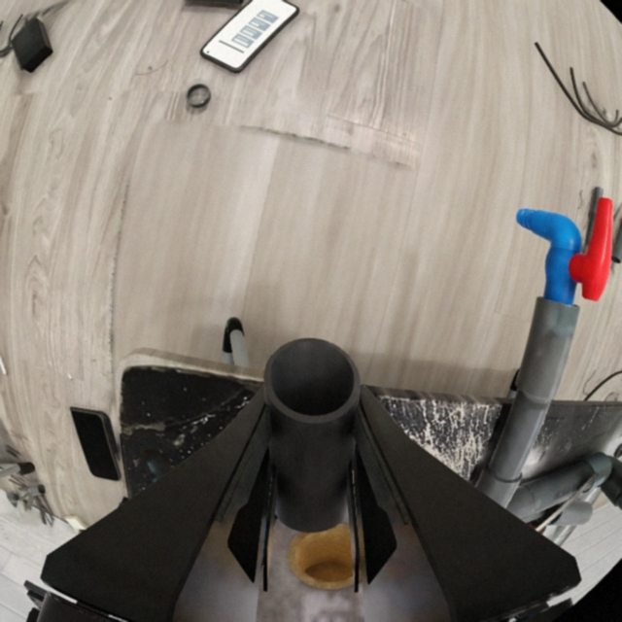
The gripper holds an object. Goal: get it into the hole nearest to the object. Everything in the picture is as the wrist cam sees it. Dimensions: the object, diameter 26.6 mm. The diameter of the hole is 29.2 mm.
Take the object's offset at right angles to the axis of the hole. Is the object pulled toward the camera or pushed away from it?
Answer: pushed

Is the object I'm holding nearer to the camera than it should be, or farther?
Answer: It's farther than it should be.

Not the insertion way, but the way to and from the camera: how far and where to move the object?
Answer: 1 mm closer to the camera

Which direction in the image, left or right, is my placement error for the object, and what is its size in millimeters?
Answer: Left, 8 mm

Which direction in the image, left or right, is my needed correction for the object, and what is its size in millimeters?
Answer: Right, 8 mm

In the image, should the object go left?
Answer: No
